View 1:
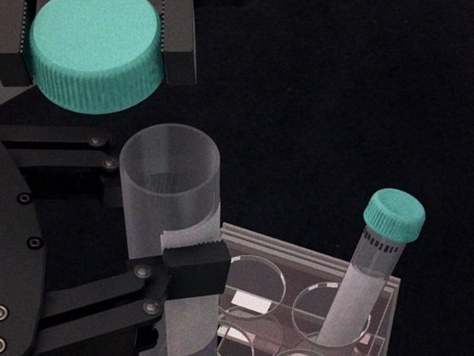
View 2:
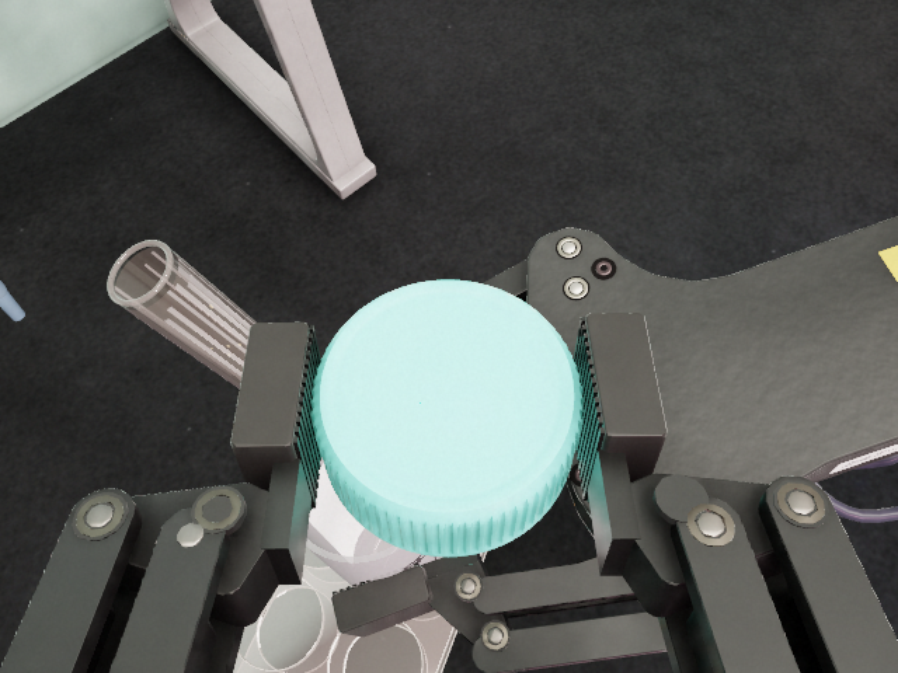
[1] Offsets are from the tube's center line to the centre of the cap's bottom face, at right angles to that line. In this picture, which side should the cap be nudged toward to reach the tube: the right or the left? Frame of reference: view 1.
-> It should be nudged toward the right.

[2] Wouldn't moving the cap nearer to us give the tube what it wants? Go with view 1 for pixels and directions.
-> Yes

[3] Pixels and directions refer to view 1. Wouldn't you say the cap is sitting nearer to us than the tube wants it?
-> No

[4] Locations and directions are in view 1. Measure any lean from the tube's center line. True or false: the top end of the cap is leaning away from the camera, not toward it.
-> False
